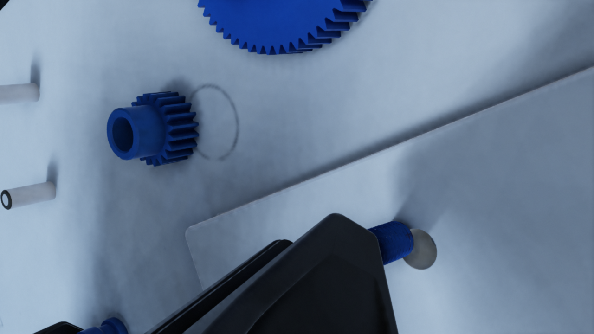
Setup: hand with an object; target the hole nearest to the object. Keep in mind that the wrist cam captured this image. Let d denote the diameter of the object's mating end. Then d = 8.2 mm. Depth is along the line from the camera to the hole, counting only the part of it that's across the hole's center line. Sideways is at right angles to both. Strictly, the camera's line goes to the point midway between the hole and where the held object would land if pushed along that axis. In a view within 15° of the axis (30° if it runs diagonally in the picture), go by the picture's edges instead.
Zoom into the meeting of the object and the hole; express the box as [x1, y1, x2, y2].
[350, 180, 480, 310]
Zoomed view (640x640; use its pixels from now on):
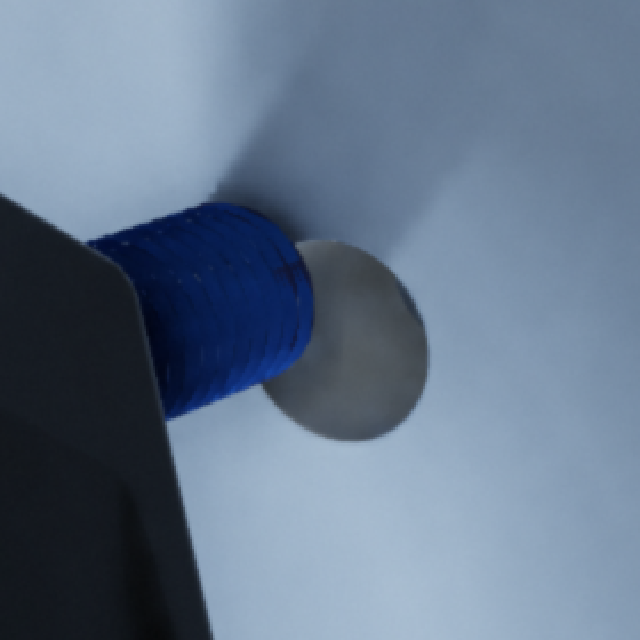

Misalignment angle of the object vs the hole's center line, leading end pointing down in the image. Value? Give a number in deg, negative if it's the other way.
3

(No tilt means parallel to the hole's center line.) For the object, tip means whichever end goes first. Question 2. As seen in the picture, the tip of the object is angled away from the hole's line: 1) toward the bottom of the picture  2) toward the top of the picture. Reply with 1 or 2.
1

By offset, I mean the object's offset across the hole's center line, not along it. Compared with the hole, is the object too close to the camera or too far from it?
Too far

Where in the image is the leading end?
(236, 291)

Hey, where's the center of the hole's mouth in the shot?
(333, 342)

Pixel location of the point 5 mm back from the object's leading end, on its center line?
(174, 314)

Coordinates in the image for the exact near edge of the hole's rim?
(411, 303)

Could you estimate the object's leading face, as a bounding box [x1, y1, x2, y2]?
[158, 200, 317, 383]

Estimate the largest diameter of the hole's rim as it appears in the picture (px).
207

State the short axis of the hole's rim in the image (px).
168

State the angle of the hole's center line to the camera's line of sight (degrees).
33

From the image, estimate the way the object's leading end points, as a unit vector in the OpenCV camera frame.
[0.65, -0.11, 0.75]

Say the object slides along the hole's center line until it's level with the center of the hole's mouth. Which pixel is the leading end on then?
(257, 281)

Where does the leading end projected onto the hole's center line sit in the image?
(312, 352)
